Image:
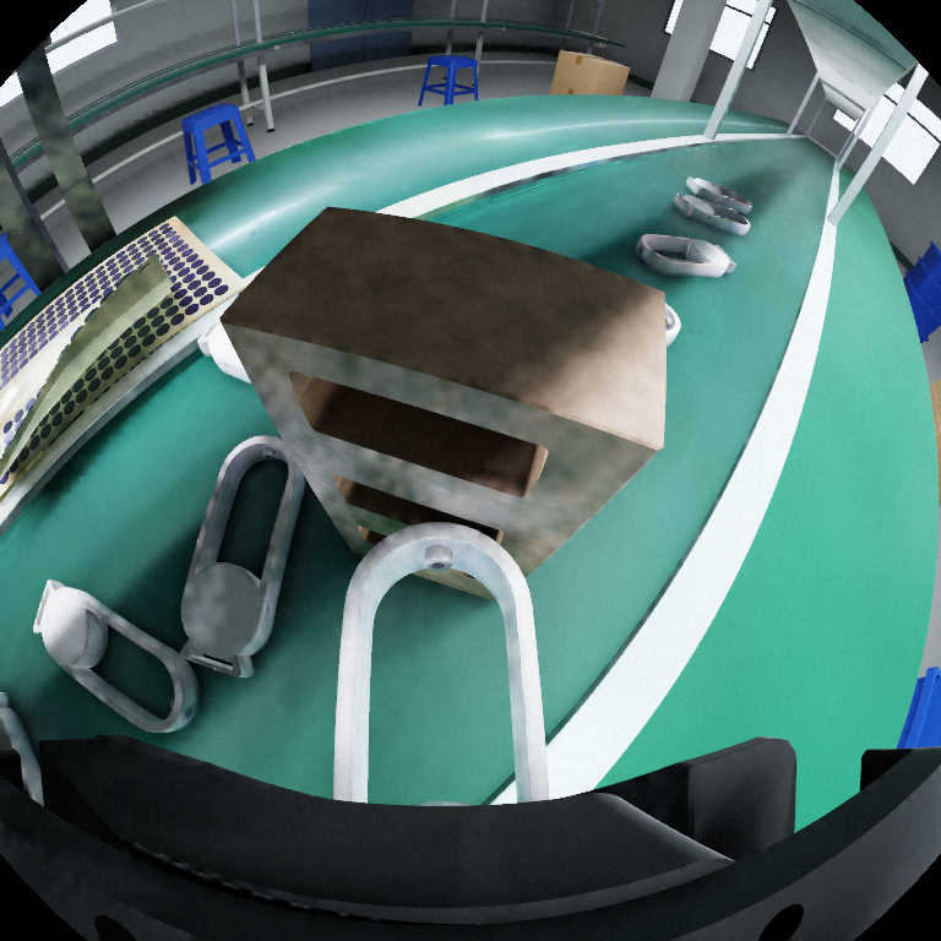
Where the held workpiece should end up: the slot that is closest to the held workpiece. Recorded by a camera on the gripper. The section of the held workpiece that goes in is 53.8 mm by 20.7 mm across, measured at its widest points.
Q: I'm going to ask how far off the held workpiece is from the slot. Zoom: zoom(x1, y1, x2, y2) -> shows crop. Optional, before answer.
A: zoom(240, 370, 740, 870)
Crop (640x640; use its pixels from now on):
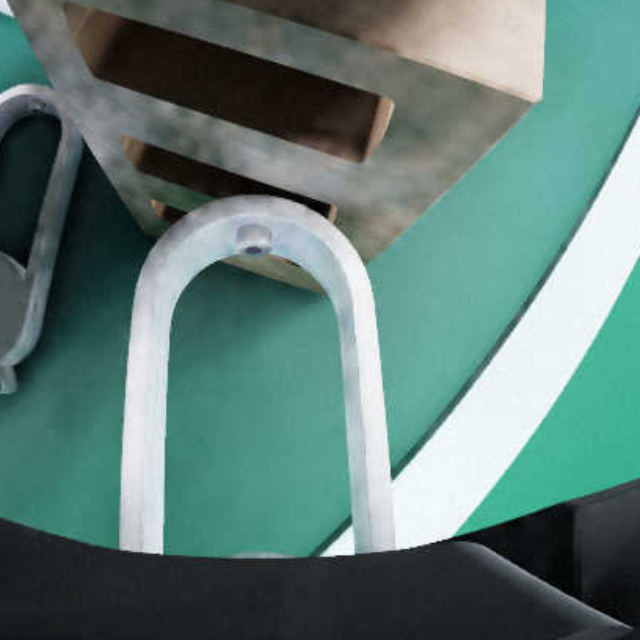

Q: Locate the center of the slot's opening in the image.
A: (225, 187)

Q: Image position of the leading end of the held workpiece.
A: (253, 210)

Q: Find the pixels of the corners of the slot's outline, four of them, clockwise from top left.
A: (114, 131), (342, 208), (326, 234), (133, 169)

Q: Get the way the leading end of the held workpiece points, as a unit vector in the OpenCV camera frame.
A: [-0.04, -0.79, 0.62]

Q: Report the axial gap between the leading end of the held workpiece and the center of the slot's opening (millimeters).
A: 3.7 mm

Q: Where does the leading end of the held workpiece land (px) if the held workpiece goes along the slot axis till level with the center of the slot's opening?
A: (258, 197)

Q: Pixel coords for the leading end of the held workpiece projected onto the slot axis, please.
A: (220, 200)

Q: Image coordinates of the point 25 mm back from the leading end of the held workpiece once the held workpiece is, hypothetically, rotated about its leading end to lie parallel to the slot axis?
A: (220, 302)

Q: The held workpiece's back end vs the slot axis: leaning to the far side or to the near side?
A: Near side

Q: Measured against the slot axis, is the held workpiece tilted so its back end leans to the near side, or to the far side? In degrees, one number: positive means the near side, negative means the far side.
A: 15

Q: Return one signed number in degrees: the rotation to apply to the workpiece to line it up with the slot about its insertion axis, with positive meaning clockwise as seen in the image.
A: 4

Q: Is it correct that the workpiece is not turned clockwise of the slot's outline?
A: Yes

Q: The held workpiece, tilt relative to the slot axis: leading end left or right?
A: Left
